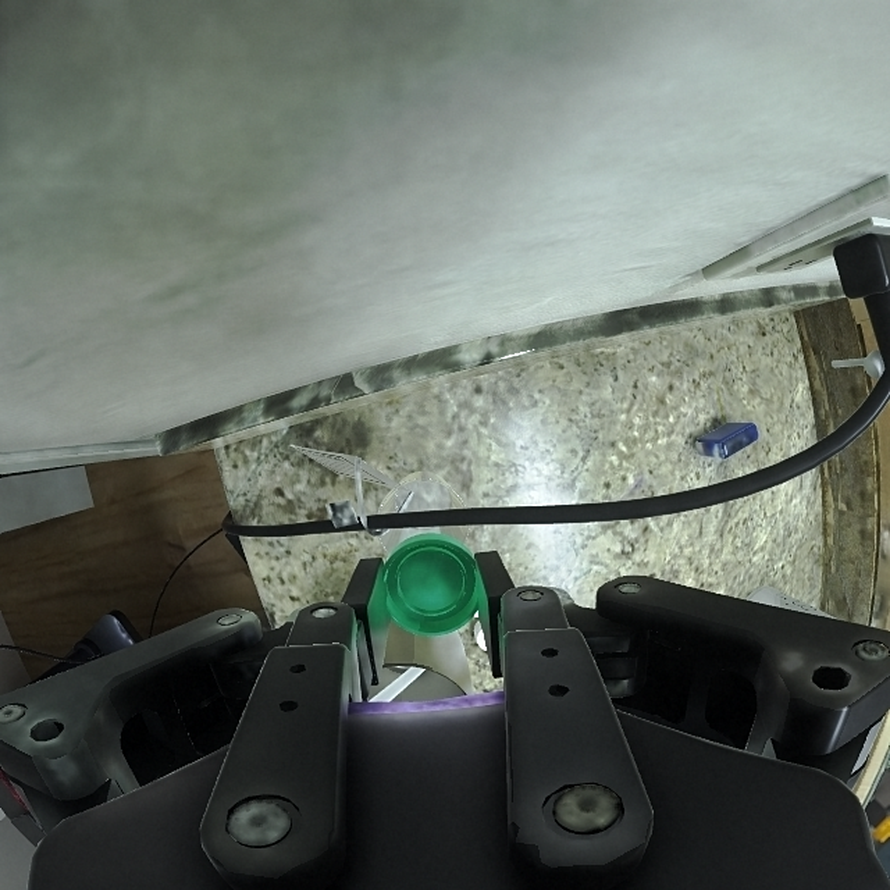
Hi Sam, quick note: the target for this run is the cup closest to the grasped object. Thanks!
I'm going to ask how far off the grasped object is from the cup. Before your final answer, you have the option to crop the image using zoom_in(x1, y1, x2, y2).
zoom_in(250, 320, 530, 600)
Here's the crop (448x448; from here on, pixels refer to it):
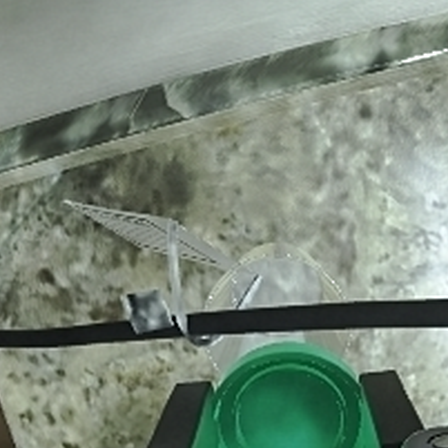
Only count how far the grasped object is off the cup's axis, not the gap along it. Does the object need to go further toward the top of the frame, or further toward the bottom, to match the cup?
Further toward the bottom
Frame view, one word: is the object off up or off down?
up
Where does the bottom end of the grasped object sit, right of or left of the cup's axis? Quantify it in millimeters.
Right, 3 mm
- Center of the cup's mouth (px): [276, 329]
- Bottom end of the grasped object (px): [289, 416]
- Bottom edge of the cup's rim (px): [277, 397]
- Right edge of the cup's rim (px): [348, 328]
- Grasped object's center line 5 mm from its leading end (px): [289, 425]
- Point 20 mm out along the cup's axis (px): [276, 344]
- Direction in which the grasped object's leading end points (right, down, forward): [-0.03, -0.02, 1.00]
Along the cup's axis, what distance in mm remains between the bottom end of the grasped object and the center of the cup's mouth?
Hard to tell when looking along the axis: about 90 to 115 mm. A side view would settle it.
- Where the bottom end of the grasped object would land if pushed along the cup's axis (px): [284, 302]
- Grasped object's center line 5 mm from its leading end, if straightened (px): [290, 425]
